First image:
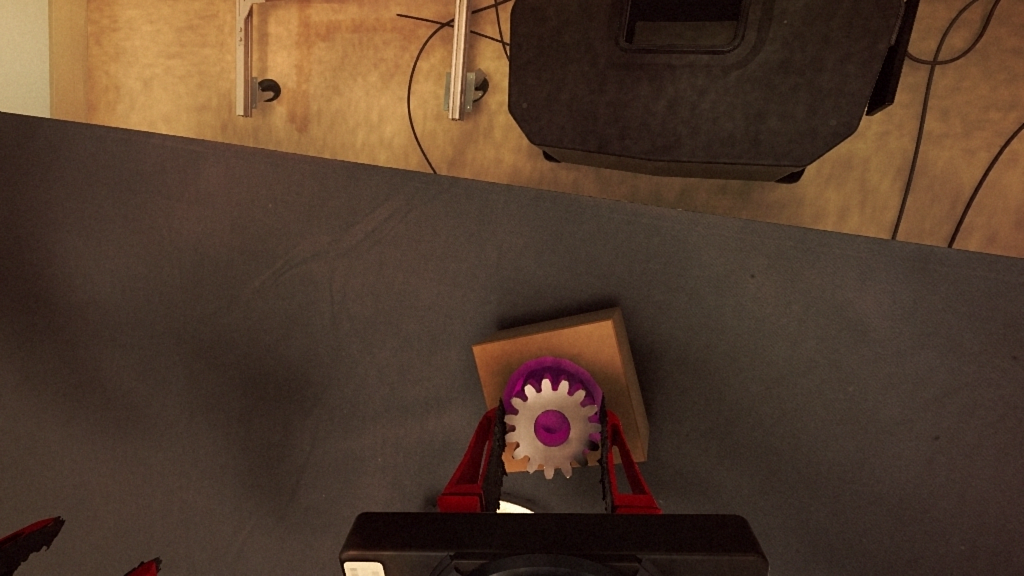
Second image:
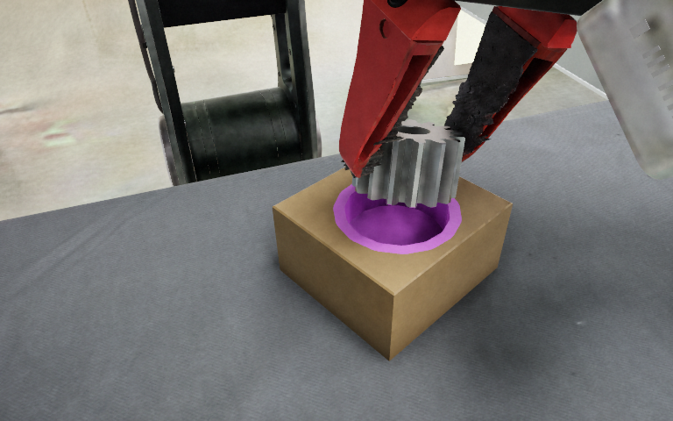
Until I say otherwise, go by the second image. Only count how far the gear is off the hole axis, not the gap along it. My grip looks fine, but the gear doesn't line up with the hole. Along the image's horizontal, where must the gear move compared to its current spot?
To the left of it.
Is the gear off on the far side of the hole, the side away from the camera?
Yes
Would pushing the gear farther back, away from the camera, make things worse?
Yes
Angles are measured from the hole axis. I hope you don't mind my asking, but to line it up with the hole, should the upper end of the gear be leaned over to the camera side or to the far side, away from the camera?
Camera side
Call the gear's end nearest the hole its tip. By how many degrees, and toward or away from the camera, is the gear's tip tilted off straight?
18 degrees, toward the camera.
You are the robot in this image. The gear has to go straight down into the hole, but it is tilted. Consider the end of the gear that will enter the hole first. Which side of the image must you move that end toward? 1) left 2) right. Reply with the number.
2
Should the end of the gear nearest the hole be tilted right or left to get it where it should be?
right
